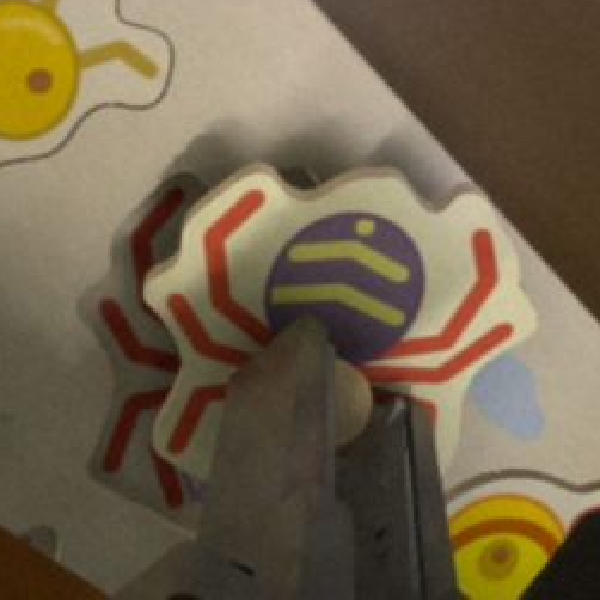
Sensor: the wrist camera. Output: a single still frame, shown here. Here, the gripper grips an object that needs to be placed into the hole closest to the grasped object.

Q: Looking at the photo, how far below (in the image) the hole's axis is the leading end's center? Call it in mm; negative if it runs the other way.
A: -7
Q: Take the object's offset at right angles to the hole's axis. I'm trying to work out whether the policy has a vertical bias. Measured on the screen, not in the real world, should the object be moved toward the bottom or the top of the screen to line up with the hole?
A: Bottom
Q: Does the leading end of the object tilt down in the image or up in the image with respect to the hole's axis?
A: up
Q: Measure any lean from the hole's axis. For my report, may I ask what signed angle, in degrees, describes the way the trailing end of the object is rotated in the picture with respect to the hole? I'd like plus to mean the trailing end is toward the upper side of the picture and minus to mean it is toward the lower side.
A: -15°
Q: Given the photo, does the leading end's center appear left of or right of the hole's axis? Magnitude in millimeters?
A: 8 mm right
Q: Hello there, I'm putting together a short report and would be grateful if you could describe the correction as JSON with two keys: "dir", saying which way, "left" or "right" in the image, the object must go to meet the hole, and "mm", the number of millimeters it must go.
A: {"dir": "left", "mm": 8}
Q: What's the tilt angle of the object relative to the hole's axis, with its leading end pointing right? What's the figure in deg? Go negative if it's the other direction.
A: 14
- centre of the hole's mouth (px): (259, 350)
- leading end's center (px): (334, 337)
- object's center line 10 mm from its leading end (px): (338, 376)
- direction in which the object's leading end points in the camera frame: [-0.08, -0.43, 0.90]
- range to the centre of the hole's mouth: 22.0 cm
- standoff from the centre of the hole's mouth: 16 mm
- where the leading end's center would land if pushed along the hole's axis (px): (304, 305)
